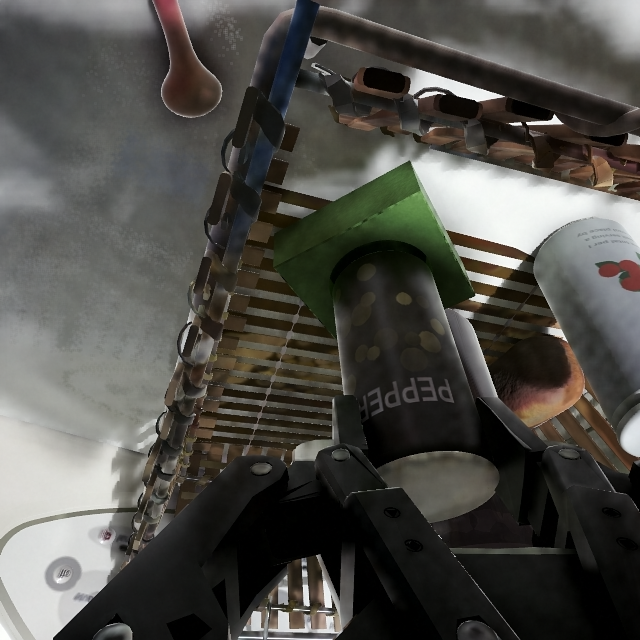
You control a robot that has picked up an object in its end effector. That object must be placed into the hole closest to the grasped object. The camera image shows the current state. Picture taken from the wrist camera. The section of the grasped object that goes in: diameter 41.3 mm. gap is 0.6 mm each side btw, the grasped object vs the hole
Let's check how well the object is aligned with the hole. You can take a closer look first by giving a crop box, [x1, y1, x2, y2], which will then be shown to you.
[180, 230, 550, 600]
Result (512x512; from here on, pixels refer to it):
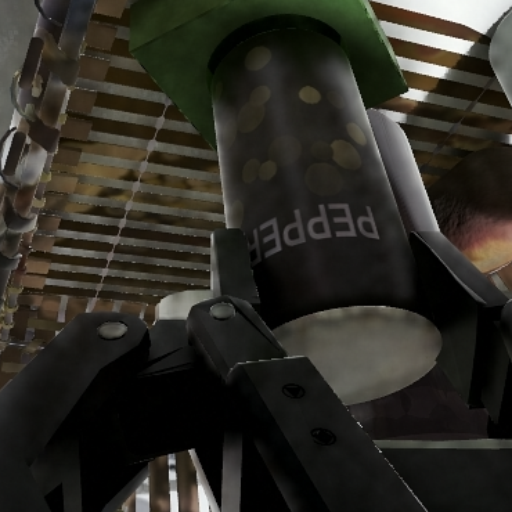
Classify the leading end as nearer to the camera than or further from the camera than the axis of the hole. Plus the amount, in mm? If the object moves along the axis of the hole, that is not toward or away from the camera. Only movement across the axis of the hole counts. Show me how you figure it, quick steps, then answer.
Leading end at (279, 79), hole at (277, 72)
Gap along the axis ≈ 0.9 mm
Pushed straight in, it lands at (279, 77)
Its miss has a component of 5.1 px further from the camera
Scale that way ≈ 2.54 px/mm
Offset = 5.1 / 2.54 = 2.0 mm
Answer: further, 2.0 mm
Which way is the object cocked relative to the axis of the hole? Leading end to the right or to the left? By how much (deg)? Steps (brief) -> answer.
Leading end at (279, 79)
50 mm back along its center line: (310, 213)
If it were straight, that would be at (306, 211)
The difference has a component of 3.6 px to the right
At about 4.1 px/mm, that's 3.6 / 4.1 = 0.9 mm
Its tail end leans asin(0.9 / 50) = 1° that way, so its leading end points to the left
Answer: left, 1°
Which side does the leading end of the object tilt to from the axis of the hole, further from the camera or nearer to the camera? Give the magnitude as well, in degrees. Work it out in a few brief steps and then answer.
If it were straight, the object would be seen about 42° from end-on
It's seen about 43° from end-on
Its tail end leans 43 - 42 = 1° further from the camera, so its leading end points nearer to the camera
Answer: nearer, 1°
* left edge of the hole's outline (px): (207, 87)
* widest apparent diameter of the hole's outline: 145 px
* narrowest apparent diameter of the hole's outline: 107 px
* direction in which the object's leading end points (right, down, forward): [-0.07, -0.71, 0.71]
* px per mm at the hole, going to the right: 3.4
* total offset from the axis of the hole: 2.0 mm
